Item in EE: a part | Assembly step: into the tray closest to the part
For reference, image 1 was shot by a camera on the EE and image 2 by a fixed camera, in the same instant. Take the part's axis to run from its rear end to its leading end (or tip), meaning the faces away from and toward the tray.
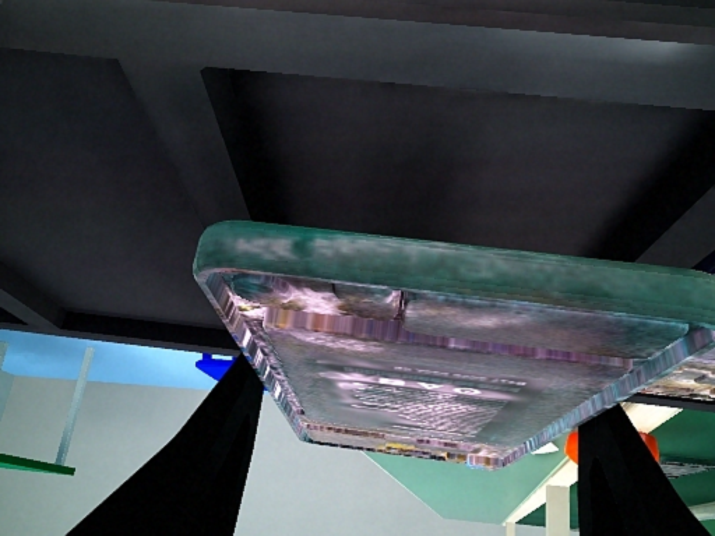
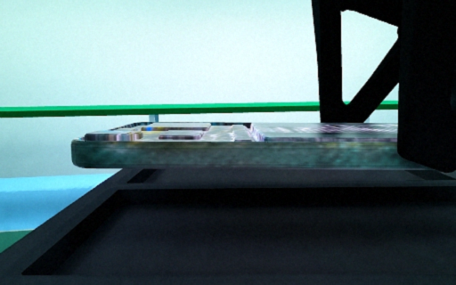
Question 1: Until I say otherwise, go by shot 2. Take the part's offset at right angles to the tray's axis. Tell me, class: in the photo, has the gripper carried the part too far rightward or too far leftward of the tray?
It has carried it too far rightward.
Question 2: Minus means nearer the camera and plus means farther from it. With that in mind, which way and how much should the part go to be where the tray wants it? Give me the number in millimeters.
-1.7 mm
